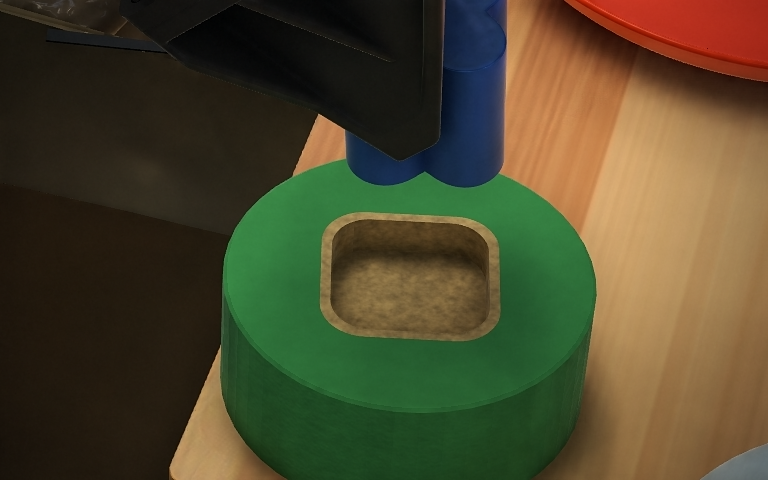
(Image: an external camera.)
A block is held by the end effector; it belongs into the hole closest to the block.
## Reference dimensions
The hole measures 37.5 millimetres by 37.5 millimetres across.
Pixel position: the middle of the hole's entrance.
(410, 275)

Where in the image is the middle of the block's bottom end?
(426, 127)

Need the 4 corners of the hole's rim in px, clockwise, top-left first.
(333, 217), (488, 225), (490, 335), (328, 327)

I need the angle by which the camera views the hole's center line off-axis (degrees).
46°

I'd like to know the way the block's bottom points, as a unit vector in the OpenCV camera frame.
[0.02, 0.63, 0.78]

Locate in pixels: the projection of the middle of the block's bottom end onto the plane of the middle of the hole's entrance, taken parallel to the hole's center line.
(416, 242)

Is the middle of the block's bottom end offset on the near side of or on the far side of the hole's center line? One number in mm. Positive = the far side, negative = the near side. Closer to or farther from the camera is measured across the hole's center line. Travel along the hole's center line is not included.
11

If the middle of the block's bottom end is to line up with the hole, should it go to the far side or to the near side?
Near side

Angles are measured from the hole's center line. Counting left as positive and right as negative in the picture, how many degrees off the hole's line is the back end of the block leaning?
4°

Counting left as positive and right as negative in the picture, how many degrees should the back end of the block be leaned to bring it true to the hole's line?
-4°

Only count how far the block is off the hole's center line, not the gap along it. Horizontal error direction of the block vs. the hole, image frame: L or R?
R

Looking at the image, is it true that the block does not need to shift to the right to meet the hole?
Yes

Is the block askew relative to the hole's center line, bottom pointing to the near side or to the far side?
Far side

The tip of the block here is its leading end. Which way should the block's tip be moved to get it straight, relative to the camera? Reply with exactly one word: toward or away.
toward

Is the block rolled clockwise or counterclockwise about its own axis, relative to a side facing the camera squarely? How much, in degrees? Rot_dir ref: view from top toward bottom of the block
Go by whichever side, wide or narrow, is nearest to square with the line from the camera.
Clockwise, 3°

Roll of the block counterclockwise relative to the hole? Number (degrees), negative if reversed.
-2

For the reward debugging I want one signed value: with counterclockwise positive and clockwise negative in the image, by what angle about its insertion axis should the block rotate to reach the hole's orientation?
2°
